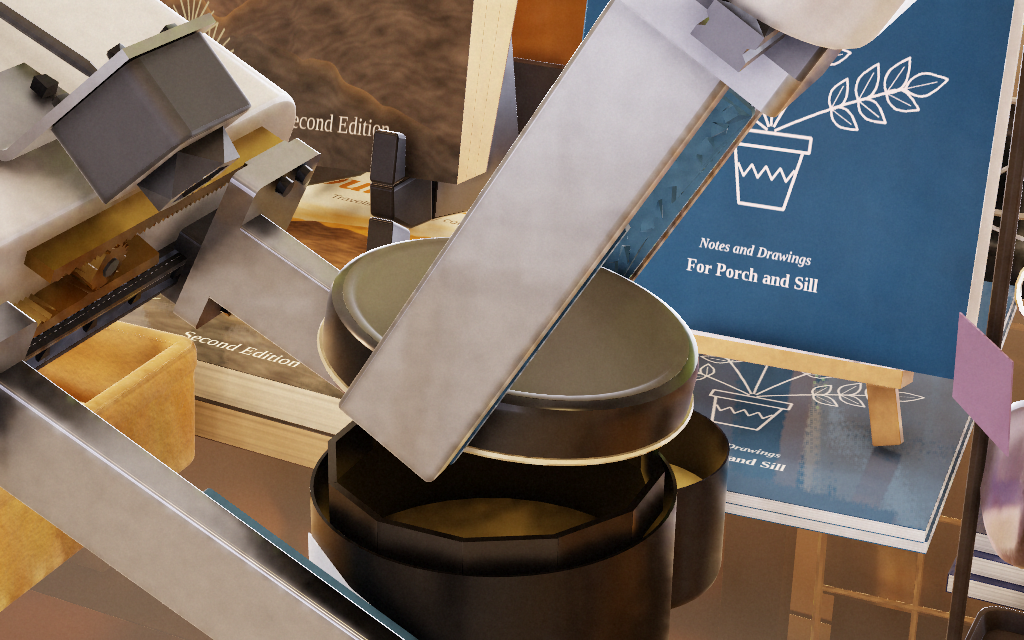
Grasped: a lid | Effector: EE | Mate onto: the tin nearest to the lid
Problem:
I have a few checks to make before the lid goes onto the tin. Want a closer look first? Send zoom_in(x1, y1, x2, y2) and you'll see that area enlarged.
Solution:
zoom_in(230, 70, 800, 640)
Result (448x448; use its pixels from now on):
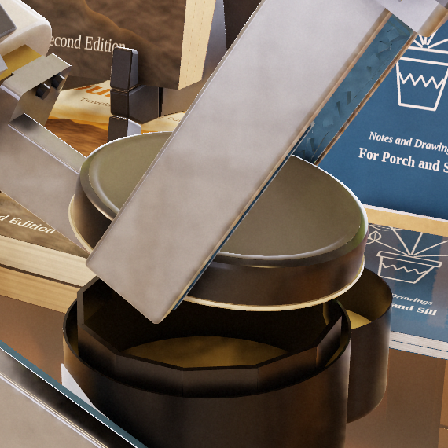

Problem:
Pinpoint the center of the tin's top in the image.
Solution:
(206, 302)

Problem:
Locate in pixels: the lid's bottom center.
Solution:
(217, 232)

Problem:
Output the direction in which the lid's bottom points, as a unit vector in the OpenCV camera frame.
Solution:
[-0.18, 0.89, 0.43]

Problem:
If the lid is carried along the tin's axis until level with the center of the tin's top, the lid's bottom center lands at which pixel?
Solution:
(216, 279)

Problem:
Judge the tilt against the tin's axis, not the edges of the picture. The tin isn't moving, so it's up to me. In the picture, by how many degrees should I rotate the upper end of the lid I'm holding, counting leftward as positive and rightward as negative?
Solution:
9°

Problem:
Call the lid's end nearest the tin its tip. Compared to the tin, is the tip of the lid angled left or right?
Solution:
Left.

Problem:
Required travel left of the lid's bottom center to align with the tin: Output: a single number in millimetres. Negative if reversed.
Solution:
2.1

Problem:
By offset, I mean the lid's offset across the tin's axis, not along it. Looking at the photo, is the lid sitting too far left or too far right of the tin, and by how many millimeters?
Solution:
Too far right, 2.1 mm

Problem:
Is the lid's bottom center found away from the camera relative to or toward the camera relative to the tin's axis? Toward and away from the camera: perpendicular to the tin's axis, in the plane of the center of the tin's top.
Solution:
Away

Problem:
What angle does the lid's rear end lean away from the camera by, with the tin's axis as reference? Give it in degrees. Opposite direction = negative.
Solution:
-2

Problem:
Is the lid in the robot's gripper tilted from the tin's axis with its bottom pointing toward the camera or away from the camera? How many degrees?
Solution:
Away, 2°

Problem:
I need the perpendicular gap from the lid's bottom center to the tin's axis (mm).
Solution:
11.2 mm
